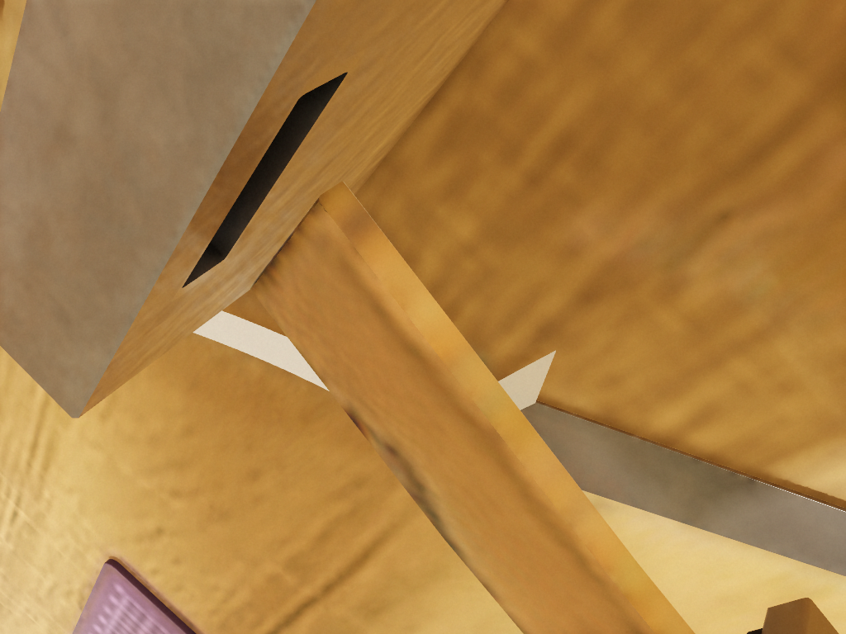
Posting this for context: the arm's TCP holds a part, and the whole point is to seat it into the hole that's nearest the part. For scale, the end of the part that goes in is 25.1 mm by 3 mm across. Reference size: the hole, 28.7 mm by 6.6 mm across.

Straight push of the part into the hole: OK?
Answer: No. Swing the part's rear end 6° to the right, pivoting on its leading end. Turn it 16° clockwise, as seen from its rear end. Shift the part 3.8 mm nearer to the camera. Then push it straight in.
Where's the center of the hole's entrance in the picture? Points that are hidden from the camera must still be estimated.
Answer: (256, 191)
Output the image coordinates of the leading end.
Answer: (288, 239)
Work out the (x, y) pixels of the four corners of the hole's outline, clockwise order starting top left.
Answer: (300, 96), (349, 70), (224, 259), (180, 289)
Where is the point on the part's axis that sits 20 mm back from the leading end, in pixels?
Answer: (419, 404)
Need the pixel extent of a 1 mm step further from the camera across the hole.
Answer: 2.5
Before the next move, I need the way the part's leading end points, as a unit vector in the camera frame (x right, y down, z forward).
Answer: [-0.62, -0.78, -0.03]
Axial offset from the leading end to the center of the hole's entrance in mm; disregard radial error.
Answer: 4.5 mm
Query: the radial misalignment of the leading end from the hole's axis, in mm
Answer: 3.9
